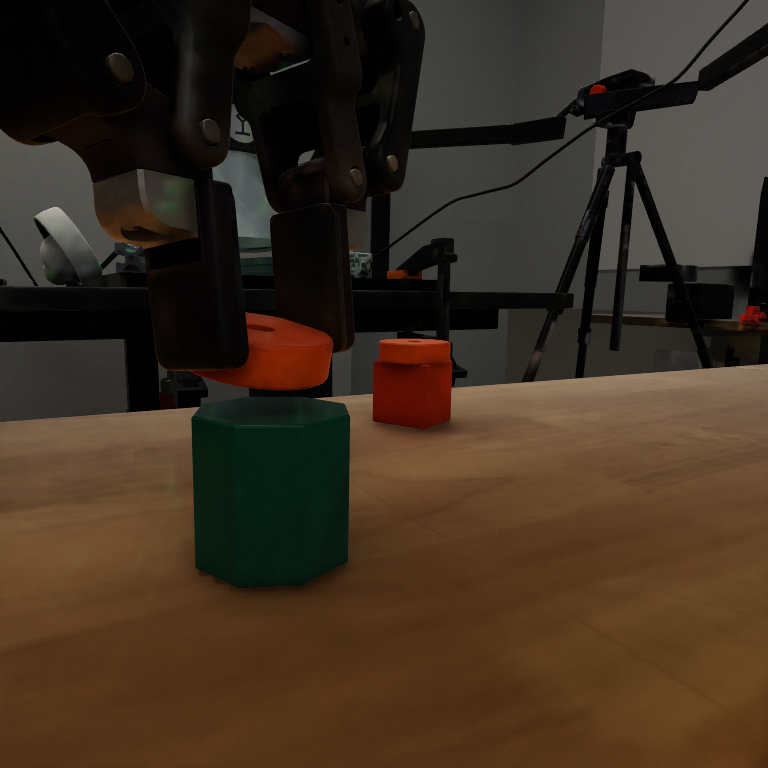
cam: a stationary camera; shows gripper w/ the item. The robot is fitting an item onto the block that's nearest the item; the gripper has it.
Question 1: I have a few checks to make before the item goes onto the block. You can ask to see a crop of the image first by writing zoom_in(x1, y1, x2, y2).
zoom_in(60, 180, 420, 540)
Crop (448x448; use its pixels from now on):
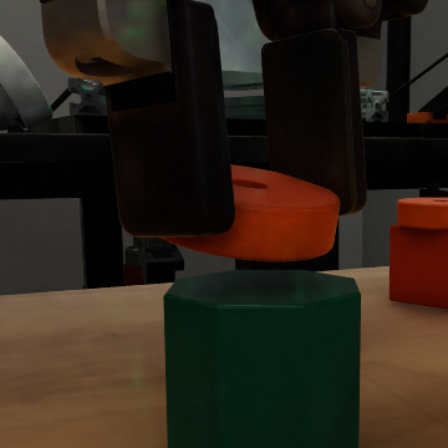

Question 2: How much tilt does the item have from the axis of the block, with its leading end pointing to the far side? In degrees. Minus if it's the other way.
8.4

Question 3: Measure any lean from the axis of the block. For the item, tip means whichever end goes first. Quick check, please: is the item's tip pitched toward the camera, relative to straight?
No

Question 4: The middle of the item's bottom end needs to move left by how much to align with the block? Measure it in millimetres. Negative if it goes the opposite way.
-5

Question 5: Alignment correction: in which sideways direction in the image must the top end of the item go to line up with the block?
Left
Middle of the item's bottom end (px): (240, 232)
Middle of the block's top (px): (264, 285)
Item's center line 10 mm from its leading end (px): (247, 183)
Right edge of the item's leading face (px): (332, 244)
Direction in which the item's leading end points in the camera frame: [-0.19, 0.95, 0.26]
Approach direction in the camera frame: [-0.02, 0.99, 0.15]
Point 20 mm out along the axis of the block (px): (264, 184)
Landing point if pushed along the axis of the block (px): (241, 284)
